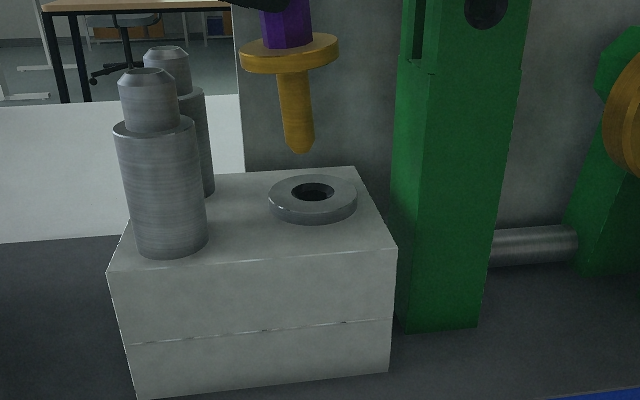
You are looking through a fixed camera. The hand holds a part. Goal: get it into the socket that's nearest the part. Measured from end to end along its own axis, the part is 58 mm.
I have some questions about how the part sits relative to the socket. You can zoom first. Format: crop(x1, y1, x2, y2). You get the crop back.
crop(190, 30, 440, 280)
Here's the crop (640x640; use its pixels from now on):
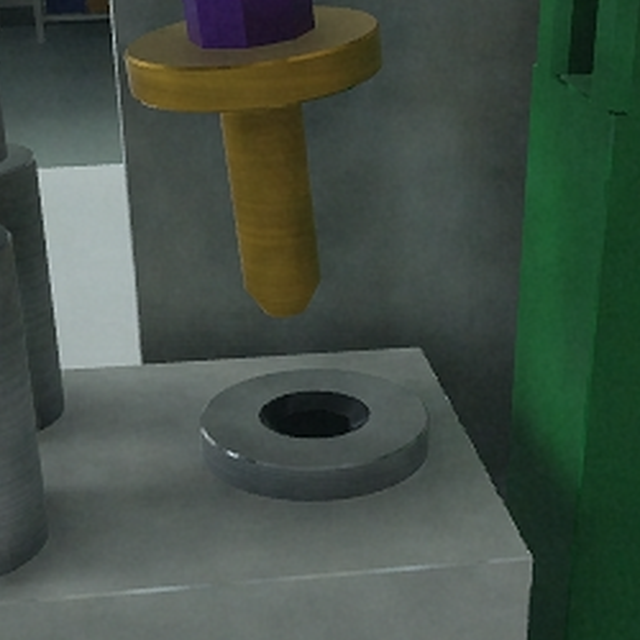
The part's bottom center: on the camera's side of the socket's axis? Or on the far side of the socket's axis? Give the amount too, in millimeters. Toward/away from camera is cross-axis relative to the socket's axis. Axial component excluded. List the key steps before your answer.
Bottom at (286, 307), socket at (314, 413)
Gap along the axis ≈ 14.5 mm
Pushed straight in, it lands at (289, 432)
Its miss has a component of 17.9 px towards the camera
Scale that way ≈ 3.94 px/mm
Offset = 17.9 / 3.94 = 4.5 mm
Final answer: 4.5 mm to the camera's side
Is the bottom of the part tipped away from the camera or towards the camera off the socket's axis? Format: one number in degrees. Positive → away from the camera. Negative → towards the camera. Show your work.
If it were straight, the part would be seen about 69° from end-on
It's seen about 66° from end-on
Its upper end leans 69 - 66 = 3° towards the camera, so its bottom points away from the camera
Final answer: 3
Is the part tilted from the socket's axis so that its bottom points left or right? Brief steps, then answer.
Bottom at (286, 307)
20 mm back along its center line: (262, 118)
If it were straight, that would be at (280, 114)
The difference has a component of 18.4 px left
At about 10.32 px/mm, that's 18.4 / 10.32 = 1.8 mm
Its upper end leans asin(1.8 / 20) = 5° that way, so its bottom points right
Final answer: right
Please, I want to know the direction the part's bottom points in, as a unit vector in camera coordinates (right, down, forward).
[0.10, 0.86, 0.50]
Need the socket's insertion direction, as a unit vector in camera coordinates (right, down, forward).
[0.01, 0.89, 0.45]
